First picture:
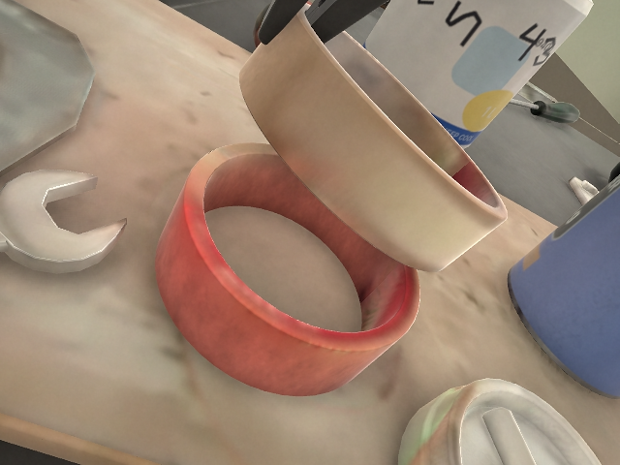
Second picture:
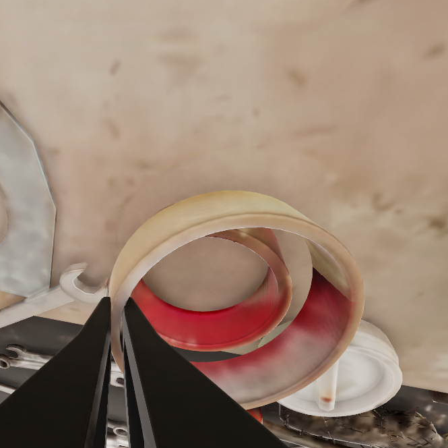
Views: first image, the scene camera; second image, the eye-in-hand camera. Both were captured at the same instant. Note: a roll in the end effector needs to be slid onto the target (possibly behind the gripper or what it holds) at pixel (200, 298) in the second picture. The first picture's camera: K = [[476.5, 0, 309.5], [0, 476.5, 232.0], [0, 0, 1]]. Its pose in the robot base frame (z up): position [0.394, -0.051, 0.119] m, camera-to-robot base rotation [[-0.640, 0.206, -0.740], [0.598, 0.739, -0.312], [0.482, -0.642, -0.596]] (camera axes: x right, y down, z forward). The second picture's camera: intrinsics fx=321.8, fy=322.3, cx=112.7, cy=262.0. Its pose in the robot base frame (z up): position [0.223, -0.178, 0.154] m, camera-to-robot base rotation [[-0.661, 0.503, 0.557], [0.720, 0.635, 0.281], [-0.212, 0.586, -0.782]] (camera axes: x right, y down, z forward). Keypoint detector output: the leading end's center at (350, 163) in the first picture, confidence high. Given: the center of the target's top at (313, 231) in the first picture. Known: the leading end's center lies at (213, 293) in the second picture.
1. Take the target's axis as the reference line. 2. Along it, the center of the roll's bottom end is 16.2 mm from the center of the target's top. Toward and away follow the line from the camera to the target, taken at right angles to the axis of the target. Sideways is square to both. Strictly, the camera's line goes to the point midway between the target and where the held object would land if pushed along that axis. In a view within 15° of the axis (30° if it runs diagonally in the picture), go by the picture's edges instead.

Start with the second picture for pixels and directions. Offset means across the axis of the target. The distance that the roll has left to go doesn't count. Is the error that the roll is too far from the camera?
No
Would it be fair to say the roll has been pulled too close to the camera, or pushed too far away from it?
pulled
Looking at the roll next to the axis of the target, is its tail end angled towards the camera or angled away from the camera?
towards
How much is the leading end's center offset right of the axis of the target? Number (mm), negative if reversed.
+5.8
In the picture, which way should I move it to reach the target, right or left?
left
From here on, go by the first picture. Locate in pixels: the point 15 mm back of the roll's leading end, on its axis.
(385, 127)
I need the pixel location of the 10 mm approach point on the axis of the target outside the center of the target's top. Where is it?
(330, 209)
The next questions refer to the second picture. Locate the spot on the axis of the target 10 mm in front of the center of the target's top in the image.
(200, 313)
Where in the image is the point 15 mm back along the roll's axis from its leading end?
(225, 316)
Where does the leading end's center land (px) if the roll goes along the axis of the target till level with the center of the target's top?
(212, 269)
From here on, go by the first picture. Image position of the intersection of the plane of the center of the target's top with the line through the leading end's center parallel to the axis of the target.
(323, 199)
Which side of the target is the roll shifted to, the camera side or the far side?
The far side, 17.8 mm.
